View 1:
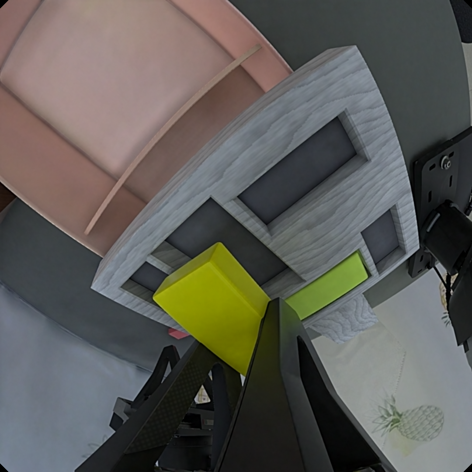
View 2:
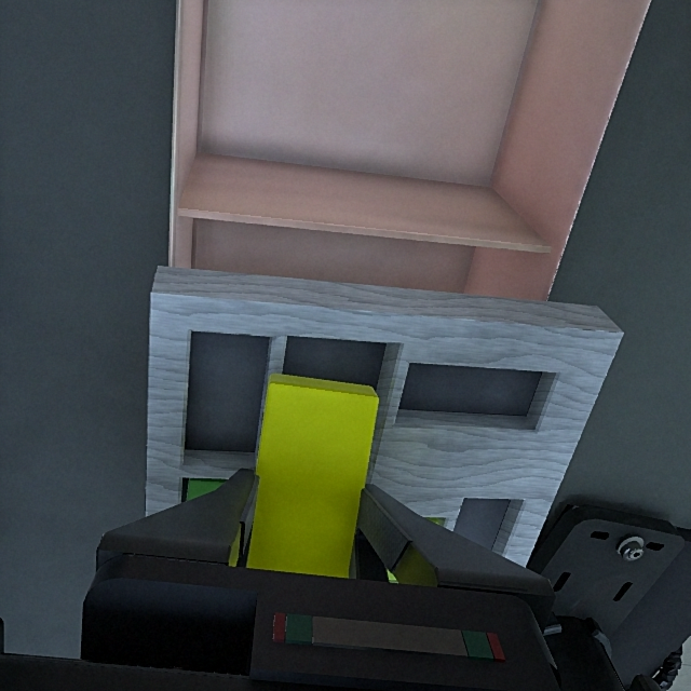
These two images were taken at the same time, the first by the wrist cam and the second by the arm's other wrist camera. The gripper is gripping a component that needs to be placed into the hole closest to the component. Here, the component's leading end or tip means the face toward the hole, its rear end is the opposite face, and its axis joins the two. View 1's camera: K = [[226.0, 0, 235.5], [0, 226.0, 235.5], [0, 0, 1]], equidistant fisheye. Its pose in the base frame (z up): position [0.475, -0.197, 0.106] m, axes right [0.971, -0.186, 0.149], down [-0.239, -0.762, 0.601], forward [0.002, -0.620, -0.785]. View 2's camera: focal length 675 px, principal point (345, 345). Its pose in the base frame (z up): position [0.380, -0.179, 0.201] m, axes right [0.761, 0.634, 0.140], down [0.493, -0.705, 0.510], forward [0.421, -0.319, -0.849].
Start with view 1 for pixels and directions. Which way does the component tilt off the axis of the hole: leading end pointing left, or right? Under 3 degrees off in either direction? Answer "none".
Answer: right
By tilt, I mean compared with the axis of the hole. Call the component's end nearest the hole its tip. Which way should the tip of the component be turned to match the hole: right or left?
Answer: Left
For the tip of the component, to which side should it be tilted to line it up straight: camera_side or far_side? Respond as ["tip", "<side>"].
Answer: ["tip", "camera_side"]
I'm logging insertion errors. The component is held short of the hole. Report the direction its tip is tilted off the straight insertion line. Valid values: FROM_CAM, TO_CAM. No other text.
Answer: FROM_CAM
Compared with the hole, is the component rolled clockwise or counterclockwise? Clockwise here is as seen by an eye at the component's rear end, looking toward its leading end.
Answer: clockwise
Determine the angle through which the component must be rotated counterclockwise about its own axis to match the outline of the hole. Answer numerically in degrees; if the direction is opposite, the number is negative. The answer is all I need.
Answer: 2
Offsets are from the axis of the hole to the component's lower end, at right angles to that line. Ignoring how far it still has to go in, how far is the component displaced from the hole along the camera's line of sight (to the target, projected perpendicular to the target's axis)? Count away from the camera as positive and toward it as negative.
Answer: +9.7 mm
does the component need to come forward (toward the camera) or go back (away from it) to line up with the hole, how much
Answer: forward, 9.7 mm
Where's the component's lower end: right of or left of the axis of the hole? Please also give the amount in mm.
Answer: left, 1.6 mm
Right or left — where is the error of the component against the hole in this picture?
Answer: Left
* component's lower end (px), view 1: (241, 314)
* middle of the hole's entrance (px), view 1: (237, 271)
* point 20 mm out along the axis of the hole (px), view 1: (246, 313)
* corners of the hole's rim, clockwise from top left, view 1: (147, 255), (210, 195), (306, 281), (252, 315)
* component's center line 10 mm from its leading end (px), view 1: (237, 333)
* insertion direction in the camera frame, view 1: [-0.15, -0.60, 0.78]
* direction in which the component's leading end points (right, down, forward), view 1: [0.17, -0.42, 0.89]
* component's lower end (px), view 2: (306, 480)
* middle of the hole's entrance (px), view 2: (328, 430)
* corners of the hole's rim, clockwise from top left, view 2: (285, 335), (403, 343), (363, 509), (261, 507)
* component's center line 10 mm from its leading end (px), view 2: (307, 493)
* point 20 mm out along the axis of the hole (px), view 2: (337, 476)
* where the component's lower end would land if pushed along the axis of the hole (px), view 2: (302, 449)
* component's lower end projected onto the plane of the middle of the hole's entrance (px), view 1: (236, 287)
